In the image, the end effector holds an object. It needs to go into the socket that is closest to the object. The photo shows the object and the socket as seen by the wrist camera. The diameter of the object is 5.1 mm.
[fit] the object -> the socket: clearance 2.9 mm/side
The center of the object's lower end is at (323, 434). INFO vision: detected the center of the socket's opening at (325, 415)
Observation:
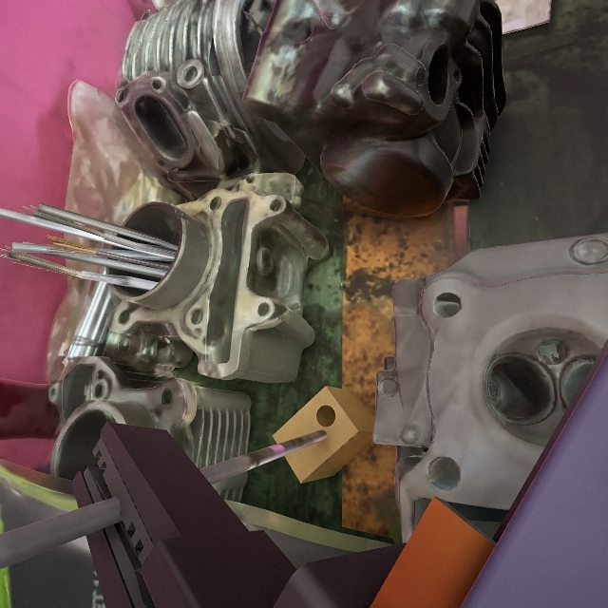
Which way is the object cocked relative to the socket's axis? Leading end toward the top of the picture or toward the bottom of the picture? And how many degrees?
Up, 5°
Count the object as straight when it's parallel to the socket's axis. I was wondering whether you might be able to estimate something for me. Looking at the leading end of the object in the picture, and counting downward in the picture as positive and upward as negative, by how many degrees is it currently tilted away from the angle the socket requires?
-5°
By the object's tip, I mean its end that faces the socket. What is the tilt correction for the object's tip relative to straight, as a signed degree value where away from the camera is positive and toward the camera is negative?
-8°
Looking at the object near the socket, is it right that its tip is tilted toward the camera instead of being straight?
No
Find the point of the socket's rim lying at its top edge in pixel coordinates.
(325, 405)
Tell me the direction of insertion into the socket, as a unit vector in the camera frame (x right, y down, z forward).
[0.47, 0.26, 0.84]
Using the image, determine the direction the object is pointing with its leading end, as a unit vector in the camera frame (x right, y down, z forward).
[0.34, 0.19, 0.92]
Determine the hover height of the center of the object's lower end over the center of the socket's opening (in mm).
2.2 mm
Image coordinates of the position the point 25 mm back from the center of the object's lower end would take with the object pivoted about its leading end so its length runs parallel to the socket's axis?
(299, 435)
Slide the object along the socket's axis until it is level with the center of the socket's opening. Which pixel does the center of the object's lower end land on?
(324, 434)
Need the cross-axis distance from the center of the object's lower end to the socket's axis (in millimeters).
9.3 mm
